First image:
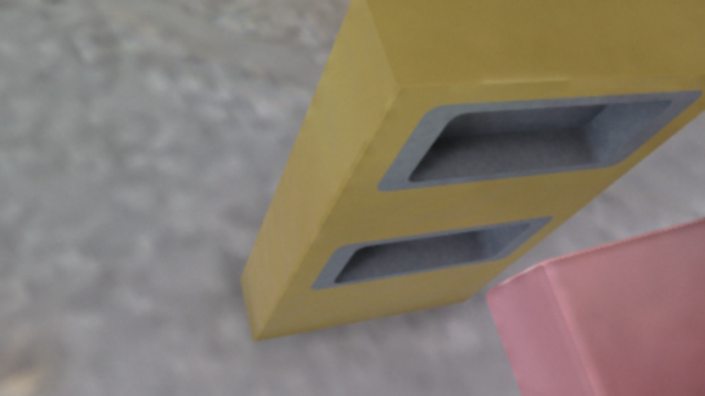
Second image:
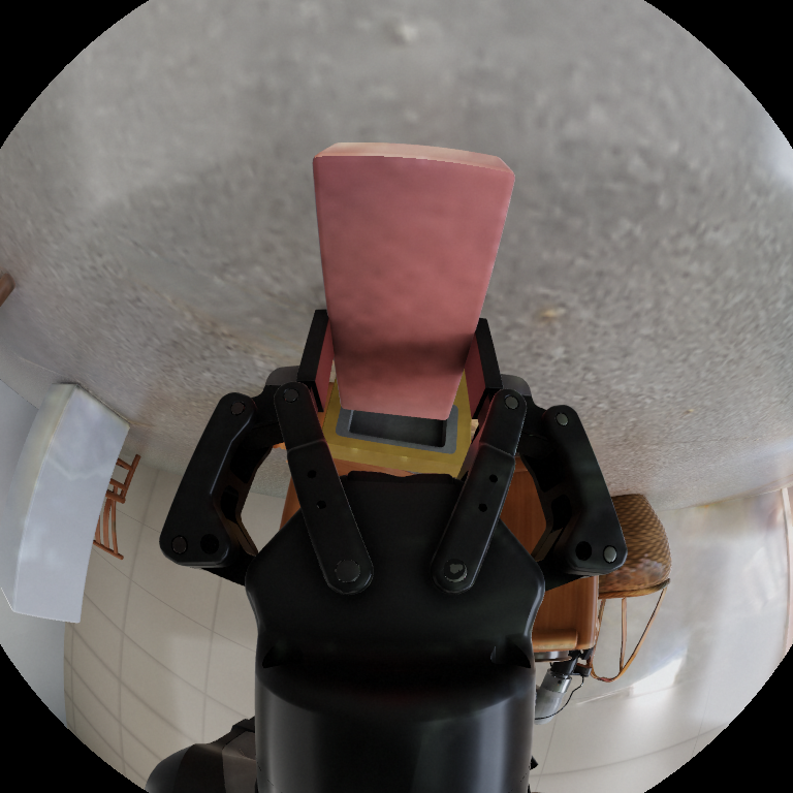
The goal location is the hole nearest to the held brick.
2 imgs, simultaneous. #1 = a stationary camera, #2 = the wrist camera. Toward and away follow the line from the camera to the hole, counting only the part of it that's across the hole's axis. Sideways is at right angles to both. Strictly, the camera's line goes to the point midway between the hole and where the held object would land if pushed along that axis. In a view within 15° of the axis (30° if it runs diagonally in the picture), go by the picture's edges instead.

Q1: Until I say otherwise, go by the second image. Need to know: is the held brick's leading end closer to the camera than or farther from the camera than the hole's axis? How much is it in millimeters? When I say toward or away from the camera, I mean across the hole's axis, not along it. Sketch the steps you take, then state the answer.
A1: The second image: leading end at (396, 397), hole at (399, 419)
The first image: leading end at (613, 248), hole at (540, 141)
Let g be the gap along the axis, d the offset away from the second image's camera, and s the offset to the right in the second image
s ≈ -4.8 mm
In the second image it looks 11.6 mm out along the axis: 0.44 g + 0.9 d + 0.02 s = 11.6
In the first image it looks 29.1 mm out along the axis: 0.92 g + 0.27 d - 0.28 s = 29.1
Solving: g = 30.8 mm, d = -2.0 mm
Final answer: closer, 2.0 mm
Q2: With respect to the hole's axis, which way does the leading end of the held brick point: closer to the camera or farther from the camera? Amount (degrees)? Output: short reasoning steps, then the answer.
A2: If it were straight, the held brick would be seen about 30° from end-on
It's seen about 36° from end-on
Its tail end leans 36 - 30 = 6° farther from the camera, so its leading end points closer to the camera
Final answer: closer, 6°
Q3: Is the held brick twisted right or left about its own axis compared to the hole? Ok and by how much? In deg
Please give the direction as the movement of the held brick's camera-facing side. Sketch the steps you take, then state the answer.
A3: Across its leading end, its midline runs from (345, 392) to (447, 403)
Matched to the hole, that would run from (345, 391) to (447, 404)
So it's rolled about 1° right
Final answer: right, 1°
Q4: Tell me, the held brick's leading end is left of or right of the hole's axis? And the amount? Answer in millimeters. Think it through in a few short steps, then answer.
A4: Leading end at (396, 397), hole at (399, 419)
Gap along the axis ≈ 30.7 mm
Pushed straight in, it lands at (391, 420)
Its miss has a component of 7.3 px left
Scale that way ≈ 1.53 px/mm
Offset = 7.3 / 1.53 = 4.8 mm
Final answer: left, 4.8 mm
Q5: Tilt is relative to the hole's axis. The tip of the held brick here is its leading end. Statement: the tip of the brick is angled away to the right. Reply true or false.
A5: true
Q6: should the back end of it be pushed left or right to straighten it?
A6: right
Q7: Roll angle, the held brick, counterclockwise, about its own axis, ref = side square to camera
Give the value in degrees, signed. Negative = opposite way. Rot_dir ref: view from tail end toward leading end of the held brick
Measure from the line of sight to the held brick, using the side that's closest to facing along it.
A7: -2
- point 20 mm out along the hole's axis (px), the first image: (572, 212)
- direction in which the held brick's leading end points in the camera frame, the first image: [-0.30, -0.91, 0.28]
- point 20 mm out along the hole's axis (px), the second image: (402, 405)
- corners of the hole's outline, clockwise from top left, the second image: (355, 392), (447, 407), (445, 448), (346, 432)
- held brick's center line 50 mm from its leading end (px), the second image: (401, 332)
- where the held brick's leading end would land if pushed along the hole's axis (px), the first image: (560, 136)
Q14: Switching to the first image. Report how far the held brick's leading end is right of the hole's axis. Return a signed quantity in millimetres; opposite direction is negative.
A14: 4.9
